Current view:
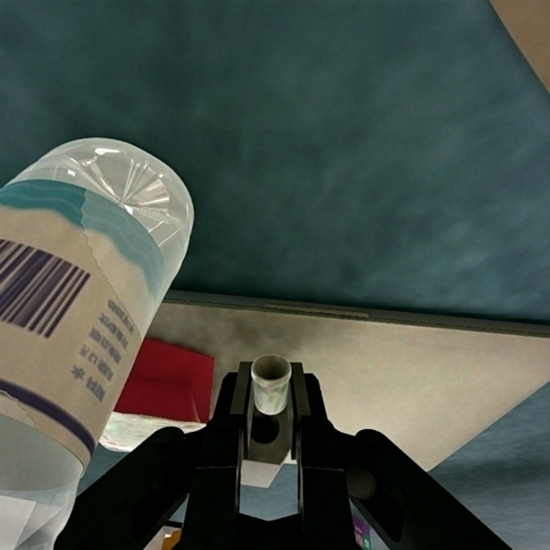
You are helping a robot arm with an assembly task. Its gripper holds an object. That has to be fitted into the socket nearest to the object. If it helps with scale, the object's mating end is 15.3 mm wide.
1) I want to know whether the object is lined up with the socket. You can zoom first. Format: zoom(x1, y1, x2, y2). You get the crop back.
zoom(220, 340, 350, 470)
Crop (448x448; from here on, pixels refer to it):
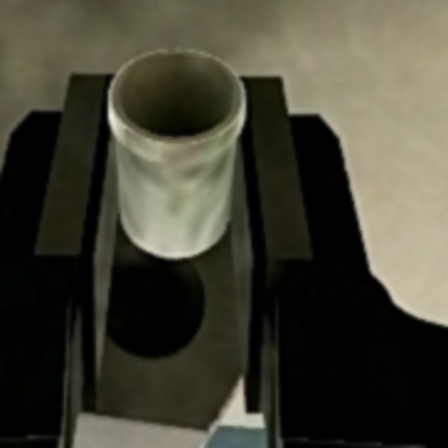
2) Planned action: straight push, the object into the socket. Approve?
Not yet. Tilt the object's tail end 13° right and 12° toward the camera, pivoting on its leading end. Then guide it straight in.
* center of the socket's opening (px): x=150, y=297
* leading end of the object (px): x=174, y=218
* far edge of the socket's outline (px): x=168, y=245
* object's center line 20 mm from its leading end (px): x=176, y=104
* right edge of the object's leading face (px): x=227, y=231
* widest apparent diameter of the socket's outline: 117 px
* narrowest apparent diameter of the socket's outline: 110 px
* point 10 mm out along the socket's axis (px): x=160, y=268
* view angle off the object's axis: 41°
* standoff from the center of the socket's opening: 25.2 mm
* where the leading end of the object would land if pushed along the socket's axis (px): x=147, y=297
